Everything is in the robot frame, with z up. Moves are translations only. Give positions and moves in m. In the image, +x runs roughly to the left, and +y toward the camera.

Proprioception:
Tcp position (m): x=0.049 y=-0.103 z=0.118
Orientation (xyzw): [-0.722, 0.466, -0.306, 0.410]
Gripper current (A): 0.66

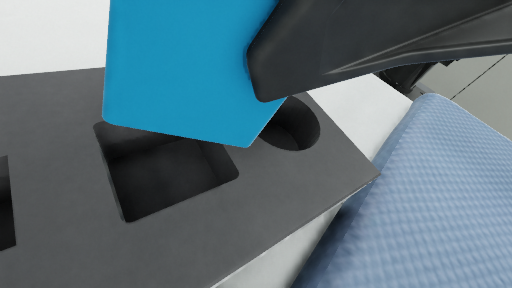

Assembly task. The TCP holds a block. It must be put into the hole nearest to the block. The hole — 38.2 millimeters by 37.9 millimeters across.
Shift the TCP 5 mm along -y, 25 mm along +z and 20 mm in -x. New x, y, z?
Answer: x=0.029 y=-0.108 z=0.143
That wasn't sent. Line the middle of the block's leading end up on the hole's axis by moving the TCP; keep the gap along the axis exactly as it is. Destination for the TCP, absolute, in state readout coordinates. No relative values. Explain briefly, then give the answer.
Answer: Now at x=0.049 y=-0.103 z=0.118
Move by x=0.005 y=0.001 z=0.000
x: 0.049 + 0.005 = 0.054
y: -0.103 + 0.001 = -0.102
z: 0.118 + 0.000 = 0.118
=> x=0.054 y=-0.102 z=0.118
